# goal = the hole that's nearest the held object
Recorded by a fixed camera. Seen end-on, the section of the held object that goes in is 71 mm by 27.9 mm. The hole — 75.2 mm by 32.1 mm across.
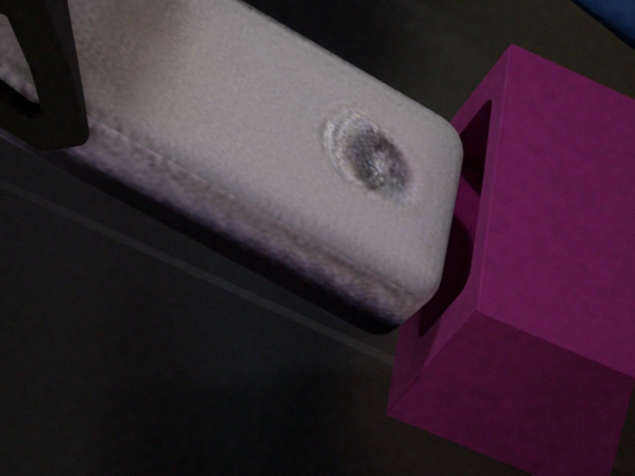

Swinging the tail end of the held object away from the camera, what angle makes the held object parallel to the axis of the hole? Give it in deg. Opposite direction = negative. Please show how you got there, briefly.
Leading end at (433, 239)
50 mm back along its center line: (287, 157)
If it were straight, that would be at (277, 172)
The difference has a component of 2.0 px closer to the camera
At about 0.72 px/mm, that's 2.0 / 0.72 = 2.8 mm
Its tail end leans asin(2.8 / 50) = 3° that way, so its leading end points farther from the camera
Answer: 3

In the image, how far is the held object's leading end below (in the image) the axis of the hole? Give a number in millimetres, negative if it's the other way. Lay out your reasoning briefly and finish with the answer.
Leading end at (433, 239), hole at (456, 214)
Gap along the axis ≈ 3.5 mm
Pushed straight in, it lands at (444, 243)
Its miss has a component of 31.5 px down in the image
Scale that way ≈ 3.47 px/mm
Offset = 31.5 / 3.47 = 9.1 mm
Answer: 9.1

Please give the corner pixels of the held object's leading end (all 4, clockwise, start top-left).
(424, 188), (469, 146), (442, 294), (395, 335)

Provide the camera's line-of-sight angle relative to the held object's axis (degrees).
71°

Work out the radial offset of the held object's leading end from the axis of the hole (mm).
9.1 mm
